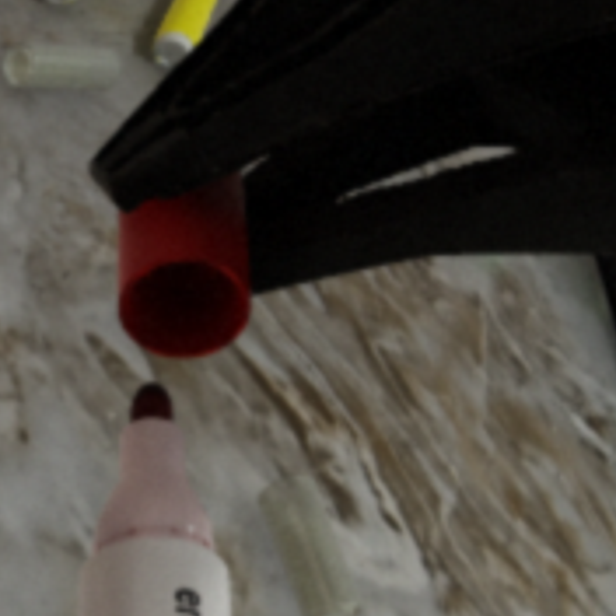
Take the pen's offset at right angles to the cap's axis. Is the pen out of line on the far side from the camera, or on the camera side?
On the far side from the camera, 5.8 mm.
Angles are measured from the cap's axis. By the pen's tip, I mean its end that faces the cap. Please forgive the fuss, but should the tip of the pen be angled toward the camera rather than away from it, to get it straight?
No
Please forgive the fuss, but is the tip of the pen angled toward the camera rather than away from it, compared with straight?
Yes
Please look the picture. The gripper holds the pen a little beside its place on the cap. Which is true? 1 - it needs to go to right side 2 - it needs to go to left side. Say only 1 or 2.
1
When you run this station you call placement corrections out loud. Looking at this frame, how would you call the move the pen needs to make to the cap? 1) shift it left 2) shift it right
2
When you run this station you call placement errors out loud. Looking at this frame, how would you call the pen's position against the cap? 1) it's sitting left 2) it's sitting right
1
